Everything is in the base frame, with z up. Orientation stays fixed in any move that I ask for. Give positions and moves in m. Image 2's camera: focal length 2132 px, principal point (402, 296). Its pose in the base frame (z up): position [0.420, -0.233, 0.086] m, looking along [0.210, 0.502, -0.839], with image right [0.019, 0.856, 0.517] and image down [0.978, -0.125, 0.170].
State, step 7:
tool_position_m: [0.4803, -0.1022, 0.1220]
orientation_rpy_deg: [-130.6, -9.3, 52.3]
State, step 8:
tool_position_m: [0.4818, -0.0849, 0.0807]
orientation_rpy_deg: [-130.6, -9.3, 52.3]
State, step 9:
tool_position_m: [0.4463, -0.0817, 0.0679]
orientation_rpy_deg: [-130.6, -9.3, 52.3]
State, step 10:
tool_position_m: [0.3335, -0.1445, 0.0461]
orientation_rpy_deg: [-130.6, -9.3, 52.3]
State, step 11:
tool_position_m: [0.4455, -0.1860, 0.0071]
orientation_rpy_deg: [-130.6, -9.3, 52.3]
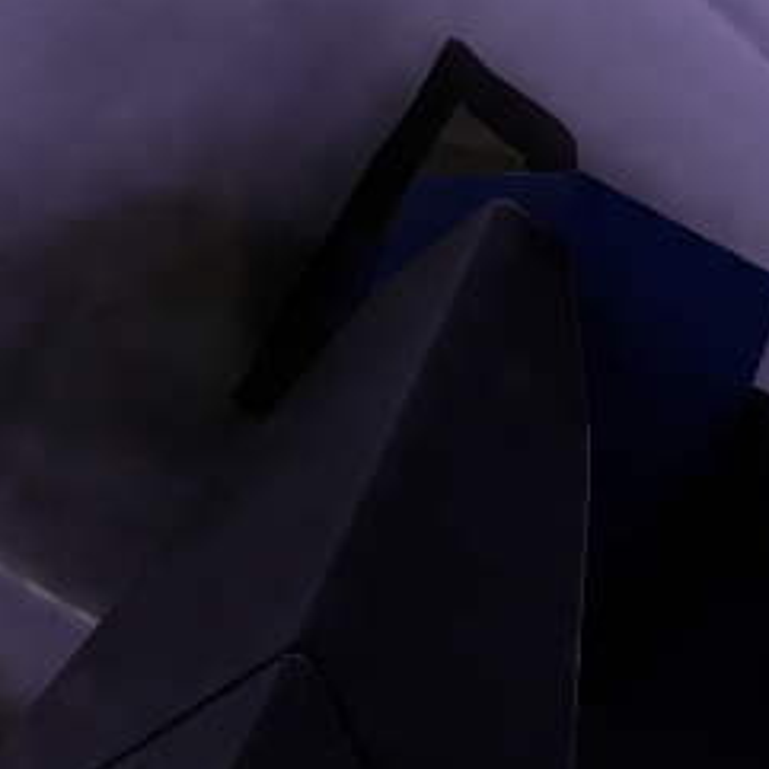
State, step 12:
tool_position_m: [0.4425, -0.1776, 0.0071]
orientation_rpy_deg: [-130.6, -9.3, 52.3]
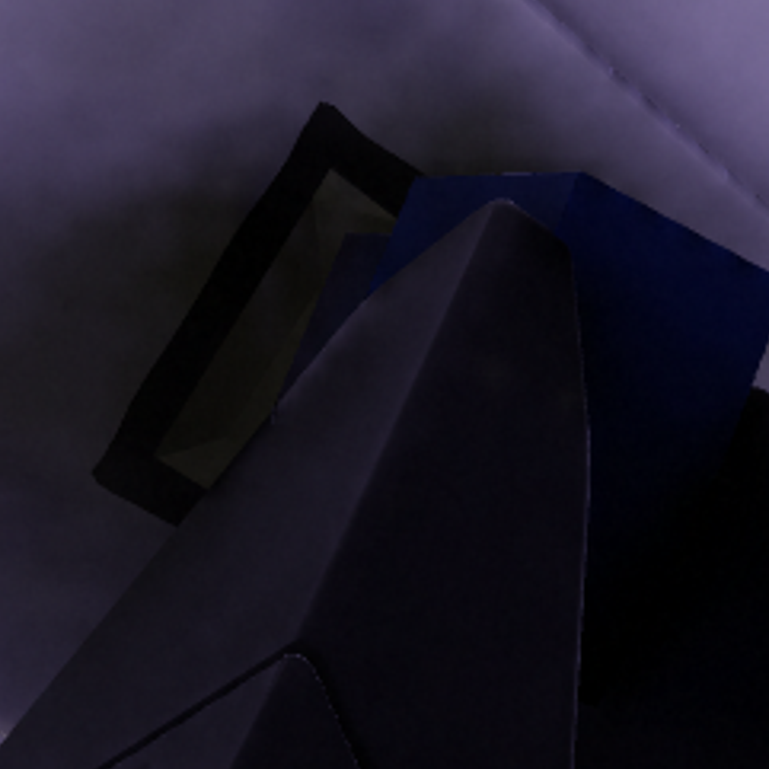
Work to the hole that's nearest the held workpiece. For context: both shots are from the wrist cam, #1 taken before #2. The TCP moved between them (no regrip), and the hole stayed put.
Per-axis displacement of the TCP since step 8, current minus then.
[-0.0393, -0.0927, -0.0736]
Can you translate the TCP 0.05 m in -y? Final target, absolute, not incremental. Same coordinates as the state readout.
[0.4425, -0.2276, 0.0071]
